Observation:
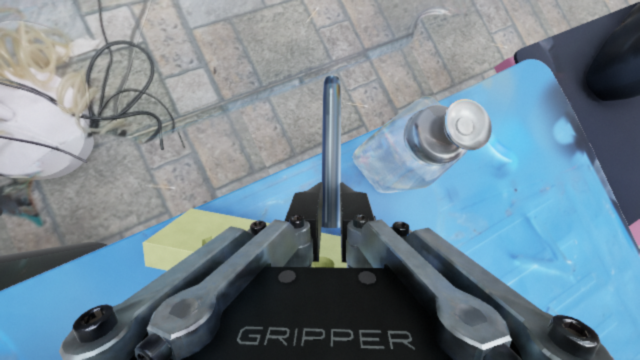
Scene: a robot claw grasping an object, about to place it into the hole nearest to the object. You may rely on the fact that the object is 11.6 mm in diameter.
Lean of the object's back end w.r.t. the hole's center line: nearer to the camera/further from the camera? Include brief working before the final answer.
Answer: If it were straight, the object would be seen about 60° from end-on
It's seen about 82° from end-on
Its back end leans 82 - 60 = 22° further from the camera, so its leading end points nearer to the camera
Answer: Further
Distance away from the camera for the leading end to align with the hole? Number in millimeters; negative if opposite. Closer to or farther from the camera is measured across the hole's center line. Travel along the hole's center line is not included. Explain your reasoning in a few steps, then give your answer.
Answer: Leading end at (330, 226), hole at (323, 263)
Gap along the axis ≈ 27.2 mm
Pushed straight in, it lands at (324, 263)
Its miss has a component of 0.1 px nearer to the camera
Scale that way ≈ 1.02 px/mm
Offset = 0.1 / 1.02 = 0.1 mm
Answer: 0.1
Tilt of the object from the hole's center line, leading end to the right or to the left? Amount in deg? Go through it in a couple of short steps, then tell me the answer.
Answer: Leading end at (330, 226)
50 mm back along its center line: (331, 143)
If it were straight, that would be at (345, 144)
The difference has a component of 14.9 px to the left
At about 1.76 px/mm, that's 14.9 / 1.76 = 8.5 mm
Its back end leans asin(8.5 / 50) = 10° that way, so its leading end points to the right
Answer: Right, 10°
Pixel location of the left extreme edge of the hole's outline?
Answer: (313, 261)
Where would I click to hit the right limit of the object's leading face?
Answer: (340, 226)
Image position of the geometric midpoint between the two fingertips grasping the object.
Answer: (331, 184)
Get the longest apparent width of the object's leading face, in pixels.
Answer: 19 px
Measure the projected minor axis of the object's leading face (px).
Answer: 3 px
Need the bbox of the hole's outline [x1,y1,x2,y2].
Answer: [312, 256, 334, 271]
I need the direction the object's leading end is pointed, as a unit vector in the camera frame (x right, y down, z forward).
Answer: [-0.01, 1.00, -0.05]
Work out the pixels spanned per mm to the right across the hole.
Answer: 1.6
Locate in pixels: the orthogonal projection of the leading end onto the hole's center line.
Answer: (330, 226)
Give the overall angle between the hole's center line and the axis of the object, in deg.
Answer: 24°
